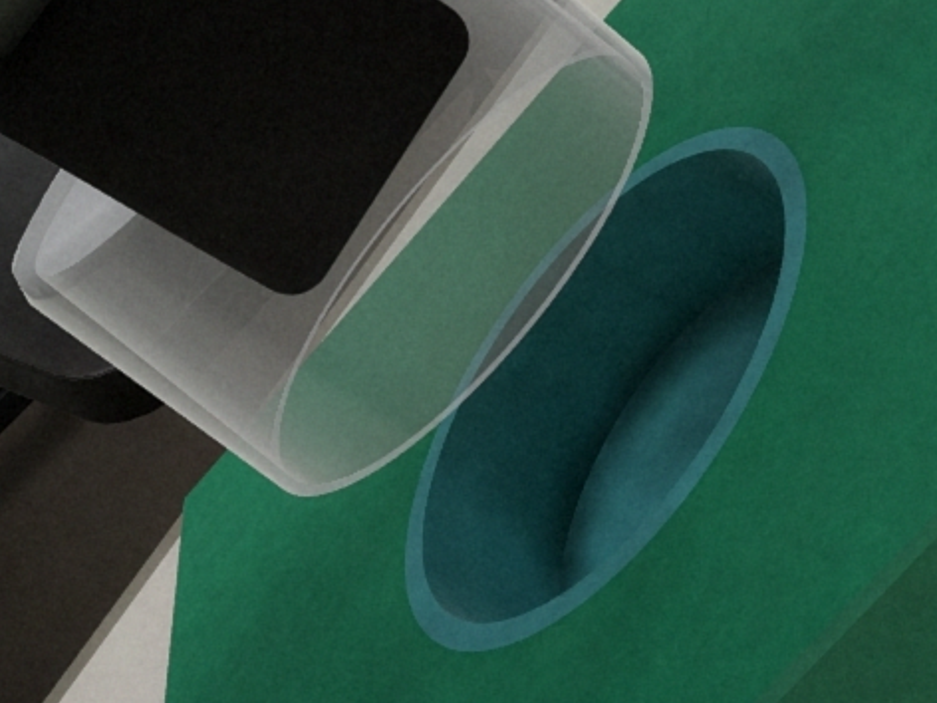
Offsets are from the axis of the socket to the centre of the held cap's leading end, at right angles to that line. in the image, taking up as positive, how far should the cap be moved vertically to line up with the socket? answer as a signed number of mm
-1.7 mm
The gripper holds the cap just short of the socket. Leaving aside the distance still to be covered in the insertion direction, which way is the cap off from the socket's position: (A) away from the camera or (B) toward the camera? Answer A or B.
B
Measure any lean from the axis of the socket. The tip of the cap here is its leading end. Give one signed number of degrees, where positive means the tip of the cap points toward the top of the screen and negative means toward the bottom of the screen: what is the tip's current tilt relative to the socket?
-4
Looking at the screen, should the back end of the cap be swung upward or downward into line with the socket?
downward
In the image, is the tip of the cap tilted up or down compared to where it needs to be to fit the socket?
down
